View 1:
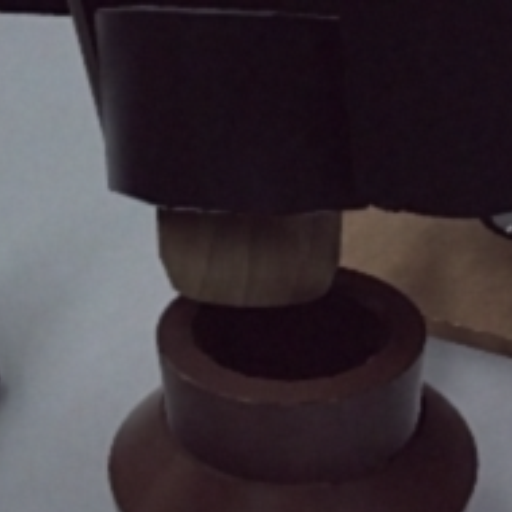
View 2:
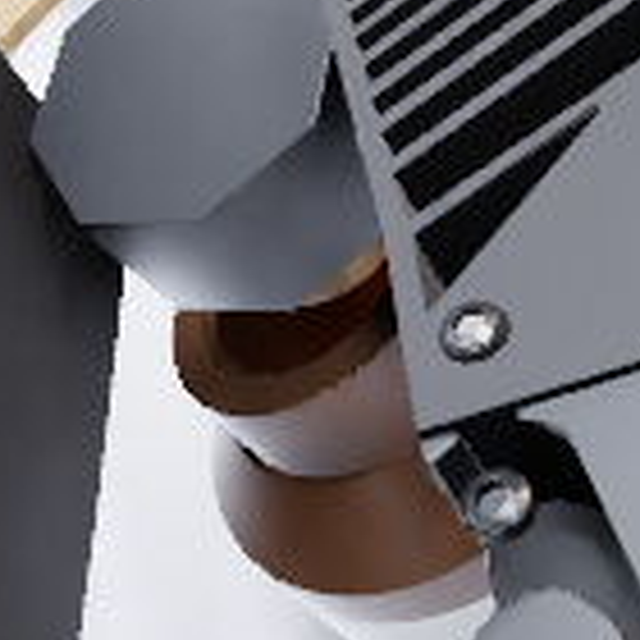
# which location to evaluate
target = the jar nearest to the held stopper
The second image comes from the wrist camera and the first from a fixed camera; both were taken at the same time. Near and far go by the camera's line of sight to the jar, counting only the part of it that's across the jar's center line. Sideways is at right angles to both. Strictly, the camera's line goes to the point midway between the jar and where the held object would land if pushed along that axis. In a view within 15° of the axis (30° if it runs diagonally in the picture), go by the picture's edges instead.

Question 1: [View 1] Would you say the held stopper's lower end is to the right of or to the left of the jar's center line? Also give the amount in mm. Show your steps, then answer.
Bottom at [250, 288], jar at [292, 323]
Gap along the axis ≈ 4.1 mm
Pushed straight in, it lands at [252, 317]
Its miss has a component of 39.5 px to the left
Scale that way ≈ 7.91 px/mm
Offset = 39.5 / 7.91 = 5.0 mm
Final answer: 5.0 mm left

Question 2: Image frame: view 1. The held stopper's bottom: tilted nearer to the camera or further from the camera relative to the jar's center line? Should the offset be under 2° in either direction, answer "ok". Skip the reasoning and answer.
nearer

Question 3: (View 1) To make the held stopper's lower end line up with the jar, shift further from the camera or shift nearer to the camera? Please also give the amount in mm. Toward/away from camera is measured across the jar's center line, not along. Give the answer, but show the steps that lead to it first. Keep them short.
View 1: bottom at [250, 288], jar at [292, 323]
View 2: bottom at [316, 219], jar at [298, 273]
Let g be the gap along the axis, d the offset away from view 1's camera, and s the offset to the right in view 1
s ≈ -5.0 mm
In view 1 it looks 4.4 mm out along the axis: 0.86 g + 0.51 d + 0.01 s = 4.4
In view 2 it looks 2.6 mm out along the axis: 0.79 g - 0.61 d - 0.09 s = 2.6
Solving: g = 4.1 mm, d = 1.8 mm
Final answer: 1.8 mm nearer

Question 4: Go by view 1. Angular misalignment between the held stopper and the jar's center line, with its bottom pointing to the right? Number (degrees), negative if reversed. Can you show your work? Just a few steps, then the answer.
Bottom at [250, 288]
20 mm back along its center line: [250, 109]
If it were straight, that would be at [240, 119]
The difference has a component of 9.0 px to the right
At about 9.09 px/mm, that's 9.0 / 9.09 = 1.0 mm
Its top leans asin(1.0 / 20) = 3° that way, so its bottom points to the left
Final answer: -3

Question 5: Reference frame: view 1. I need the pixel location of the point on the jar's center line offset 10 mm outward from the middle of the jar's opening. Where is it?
[290, 249]

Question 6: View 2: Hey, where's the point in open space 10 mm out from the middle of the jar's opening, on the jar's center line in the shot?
[243, 216]

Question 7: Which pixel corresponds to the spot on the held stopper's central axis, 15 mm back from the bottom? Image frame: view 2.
[250, 148]

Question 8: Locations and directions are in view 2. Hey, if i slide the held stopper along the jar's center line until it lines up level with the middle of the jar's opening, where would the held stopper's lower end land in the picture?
[338, 242]
